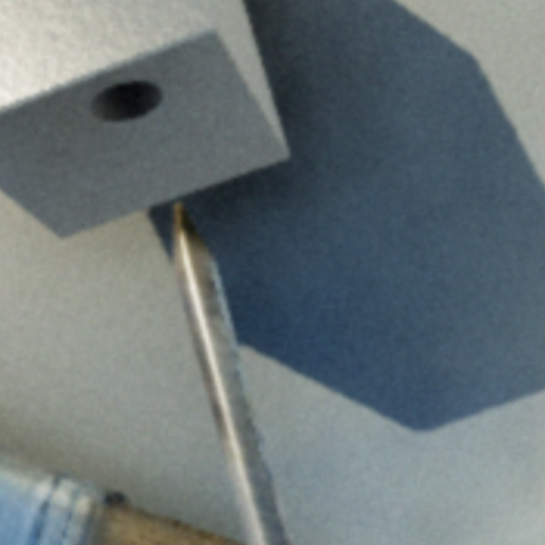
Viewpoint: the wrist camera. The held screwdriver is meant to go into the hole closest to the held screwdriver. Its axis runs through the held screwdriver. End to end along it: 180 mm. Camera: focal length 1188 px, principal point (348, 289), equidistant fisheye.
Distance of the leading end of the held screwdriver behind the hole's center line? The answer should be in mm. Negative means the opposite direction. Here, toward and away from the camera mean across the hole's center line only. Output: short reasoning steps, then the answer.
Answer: Leading end at (178, 204), hole at (126, 101)
Gap along the axis ≈ 16.3 mm
Pushed straight in, it lands at (148, 84)
Its miss has a component of 12.1 px toward the viewer
Scale that way ≈ 4.09 px/mm
Offset = 12.1 / 4.09 = 3.0 mm
Answer: -3.0
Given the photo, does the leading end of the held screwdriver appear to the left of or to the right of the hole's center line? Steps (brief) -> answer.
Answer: Leading end at (178, 204), hole at (126, 101)
Gap along the axis ≈ 16.3 mm
Pushed straight in, it lands at (148, 84)
Its miss has a component of 25.4 px to the right
Scale that way ≈ 8.29 px/mm
Offset = 25.4 / 8.29 = 3.1 mm
Answer: Right
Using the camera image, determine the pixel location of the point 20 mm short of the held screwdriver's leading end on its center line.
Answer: (220, 369)
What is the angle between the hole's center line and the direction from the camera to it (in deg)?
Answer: 61
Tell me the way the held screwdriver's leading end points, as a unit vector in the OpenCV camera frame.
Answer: [-0.27, -0.92, 0.30]
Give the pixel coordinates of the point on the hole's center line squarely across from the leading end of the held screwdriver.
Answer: (155, 221)
